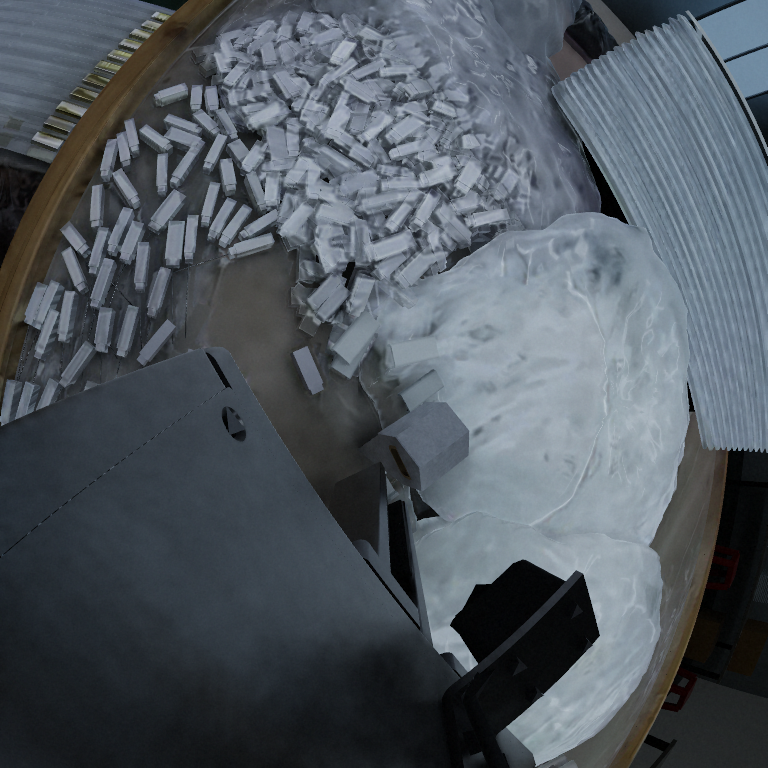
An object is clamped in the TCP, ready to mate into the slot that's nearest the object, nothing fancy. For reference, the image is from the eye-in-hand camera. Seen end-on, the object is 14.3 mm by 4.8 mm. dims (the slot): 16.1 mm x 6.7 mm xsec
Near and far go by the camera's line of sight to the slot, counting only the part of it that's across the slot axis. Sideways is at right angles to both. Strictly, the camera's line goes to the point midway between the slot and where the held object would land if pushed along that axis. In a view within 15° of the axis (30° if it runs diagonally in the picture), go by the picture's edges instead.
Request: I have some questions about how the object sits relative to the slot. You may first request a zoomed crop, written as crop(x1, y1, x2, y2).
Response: crop(360, 430, 460, 530)
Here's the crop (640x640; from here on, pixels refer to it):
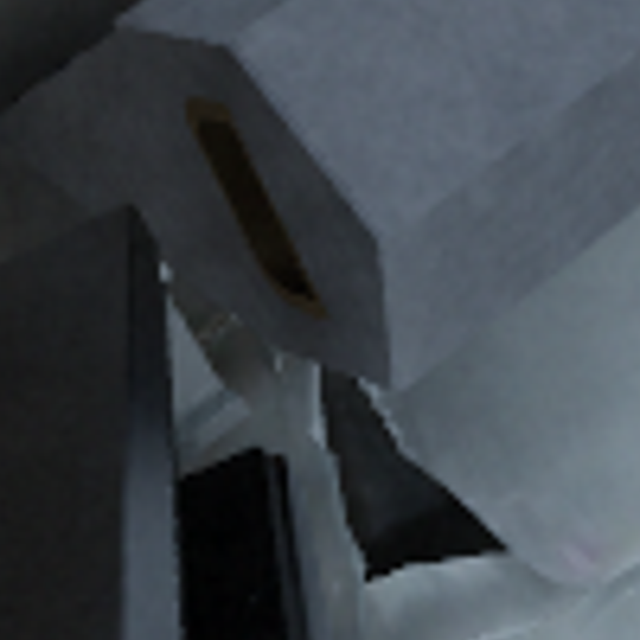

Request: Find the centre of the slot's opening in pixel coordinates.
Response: [251, 207]

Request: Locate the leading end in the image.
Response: [192, 331]

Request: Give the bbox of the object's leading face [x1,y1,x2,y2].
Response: [142, 254, 251, 411]

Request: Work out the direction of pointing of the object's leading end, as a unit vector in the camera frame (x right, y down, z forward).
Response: [0.78, -0.51, 0.37]

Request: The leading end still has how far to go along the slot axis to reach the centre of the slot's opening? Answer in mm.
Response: 11.3 mm

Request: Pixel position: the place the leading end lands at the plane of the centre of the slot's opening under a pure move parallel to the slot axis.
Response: [310, 248]

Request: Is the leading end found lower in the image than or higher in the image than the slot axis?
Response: lower

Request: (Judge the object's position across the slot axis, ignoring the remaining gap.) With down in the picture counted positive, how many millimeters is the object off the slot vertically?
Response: 5.1 mm

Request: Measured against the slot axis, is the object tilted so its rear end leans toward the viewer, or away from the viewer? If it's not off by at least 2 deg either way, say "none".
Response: away

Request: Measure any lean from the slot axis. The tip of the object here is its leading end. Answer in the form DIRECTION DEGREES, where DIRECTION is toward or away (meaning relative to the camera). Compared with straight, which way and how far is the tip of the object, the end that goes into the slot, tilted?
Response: toward 4

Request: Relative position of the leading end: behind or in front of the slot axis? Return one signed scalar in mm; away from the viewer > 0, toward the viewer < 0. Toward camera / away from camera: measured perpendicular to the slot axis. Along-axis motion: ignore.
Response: -4.9

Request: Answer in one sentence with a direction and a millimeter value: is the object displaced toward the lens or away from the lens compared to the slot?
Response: It is displaced 4.9 mm toward the lens.

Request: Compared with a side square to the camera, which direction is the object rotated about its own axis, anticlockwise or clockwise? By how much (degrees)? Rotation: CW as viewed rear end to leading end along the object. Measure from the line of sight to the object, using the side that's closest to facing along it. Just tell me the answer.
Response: 26 deg clockwise
